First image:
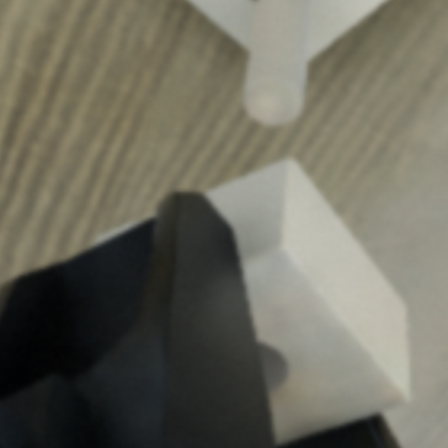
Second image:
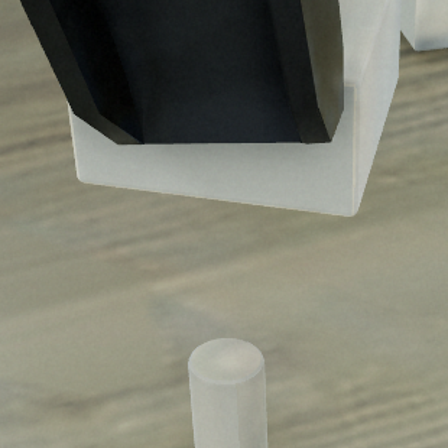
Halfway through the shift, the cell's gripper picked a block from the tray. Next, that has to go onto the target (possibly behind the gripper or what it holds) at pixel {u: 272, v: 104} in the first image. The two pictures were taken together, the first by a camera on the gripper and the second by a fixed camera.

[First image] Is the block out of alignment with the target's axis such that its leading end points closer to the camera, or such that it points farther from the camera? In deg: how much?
0°
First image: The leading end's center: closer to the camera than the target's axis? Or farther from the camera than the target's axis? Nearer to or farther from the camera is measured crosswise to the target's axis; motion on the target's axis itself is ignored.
farther
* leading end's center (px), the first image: (255, 271)
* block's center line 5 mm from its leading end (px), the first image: (251, 301)
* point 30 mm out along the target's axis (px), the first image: (255, 252)
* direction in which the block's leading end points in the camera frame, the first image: [0.06, -0.58, 0.81]
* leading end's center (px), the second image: (247, 130)
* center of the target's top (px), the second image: (227, 358)
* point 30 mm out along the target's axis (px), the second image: (213, 135)
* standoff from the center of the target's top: 28.8 mm
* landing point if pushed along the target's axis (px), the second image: (255, 341)
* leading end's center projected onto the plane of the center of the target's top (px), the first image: (271, 129)
